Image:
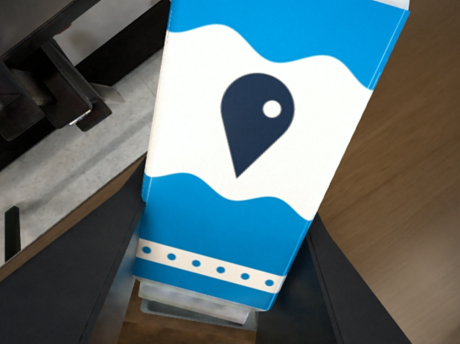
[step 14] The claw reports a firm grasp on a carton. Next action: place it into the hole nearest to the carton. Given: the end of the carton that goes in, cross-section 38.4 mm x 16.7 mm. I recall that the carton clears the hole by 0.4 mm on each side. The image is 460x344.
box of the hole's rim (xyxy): [146, 272, 257, 329]
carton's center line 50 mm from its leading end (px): [226, 191]
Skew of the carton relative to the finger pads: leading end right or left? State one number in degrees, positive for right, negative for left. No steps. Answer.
0.6
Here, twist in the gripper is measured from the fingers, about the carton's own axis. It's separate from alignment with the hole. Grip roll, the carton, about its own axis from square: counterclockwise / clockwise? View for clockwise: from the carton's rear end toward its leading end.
clockwise
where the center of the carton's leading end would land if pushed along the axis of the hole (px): [190, 312]
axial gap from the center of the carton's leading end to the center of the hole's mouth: 1.6 mm
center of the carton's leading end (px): [191, 309]
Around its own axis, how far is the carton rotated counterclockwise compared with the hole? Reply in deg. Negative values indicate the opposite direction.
-6.7
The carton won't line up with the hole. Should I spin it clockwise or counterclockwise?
Spin it 6.7° counterclockwise.
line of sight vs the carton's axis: 39.9 degrees
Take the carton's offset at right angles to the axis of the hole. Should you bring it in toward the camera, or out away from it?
Out away from it
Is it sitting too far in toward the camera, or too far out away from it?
Too far in toward the camera
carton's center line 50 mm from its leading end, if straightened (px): [229, 192]
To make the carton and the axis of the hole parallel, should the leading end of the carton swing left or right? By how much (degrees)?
left, 1.1 degrees
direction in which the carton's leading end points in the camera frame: [-0.24, 0.85, 0.47]
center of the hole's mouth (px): [203, 299]
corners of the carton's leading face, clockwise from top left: [140, 292], [244, 318], [243, 326], [137, 299]
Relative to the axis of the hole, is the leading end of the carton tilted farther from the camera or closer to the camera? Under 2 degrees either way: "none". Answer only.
none
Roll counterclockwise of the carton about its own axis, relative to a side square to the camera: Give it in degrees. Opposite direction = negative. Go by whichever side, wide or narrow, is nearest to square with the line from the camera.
3.6
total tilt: 1.2 degrees
